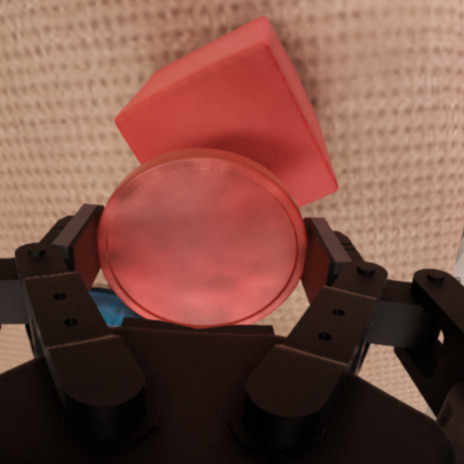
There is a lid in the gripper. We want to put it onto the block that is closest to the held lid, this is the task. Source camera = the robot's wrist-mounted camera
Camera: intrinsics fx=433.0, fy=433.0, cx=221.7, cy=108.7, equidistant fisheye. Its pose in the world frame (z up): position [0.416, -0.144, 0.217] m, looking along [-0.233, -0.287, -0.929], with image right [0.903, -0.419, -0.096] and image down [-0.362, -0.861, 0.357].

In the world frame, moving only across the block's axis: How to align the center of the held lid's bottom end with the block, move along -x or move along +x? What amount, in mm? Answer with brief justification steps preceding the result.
Move right ≈ 2.3 mm, along [0.82, -0.57, 0.00]
Move to the far side ≈ -15.0 mm, along [-0.57, -0.82, 0.00]
x: 2.3 × 0.82 + -15.0 × -0.57 = 10.4 mm
So: +x, 10.4 mm
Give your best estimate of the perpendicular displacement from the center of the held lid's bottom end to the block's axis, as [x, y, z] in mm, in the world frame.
[10.5, 11.0, 0.0]
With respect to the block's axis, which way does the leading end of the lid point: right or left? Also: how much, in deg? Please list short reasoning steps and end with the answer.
Leading end at [202, 243]
10 mm back along its center line: [201, 259]
If it were straight, that would be at [198, 262]
The difference has a component of 2.5 px right
At about 3.06 px/mm, that's 2.5 / 3.06 = 0.8 mm
Its rear end leans asin(0.8 / 10) = 5° that way, so its leading end points left
So: left, 5°
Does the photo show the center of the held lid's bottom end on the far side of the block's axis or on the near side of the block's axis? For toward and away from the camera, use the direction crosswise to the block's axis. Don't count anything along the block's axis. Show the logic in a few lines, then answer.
Leading end at [202, 243], block at [226, 156]
Gap along the axis ≈ 39.1 mm
Pushed straight on, it lands at [214, 186]
Its miss has a component of 31.3 px to the far side
Scale that way ≈ 2.08 px/mm
Offset = 31.3 / 2.08 = 15.0 mm
So: far side
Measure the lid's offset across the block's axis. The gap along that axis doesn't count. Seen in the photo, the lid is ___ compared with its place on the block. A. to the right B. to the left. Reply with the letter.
B
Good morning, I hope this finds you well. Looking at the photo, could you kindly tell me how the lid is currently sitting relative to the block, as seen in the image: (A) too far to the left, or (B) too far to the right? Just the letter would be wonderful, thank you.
A
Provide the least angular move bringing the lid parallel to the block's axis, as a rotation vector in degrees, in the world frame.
[4, -9, 0]
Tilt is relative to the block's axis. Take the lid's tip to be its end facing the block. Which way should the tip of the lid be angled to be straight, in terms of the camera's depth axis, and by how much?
Toward the camera, 8°
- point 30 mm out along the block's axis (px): [218, 196]
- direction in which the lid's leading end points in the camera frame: [-0.01, -0.24, 0.97]
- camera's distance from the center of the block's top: 17.7 cm
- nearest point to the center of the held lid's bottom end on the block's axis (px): [215, 211]
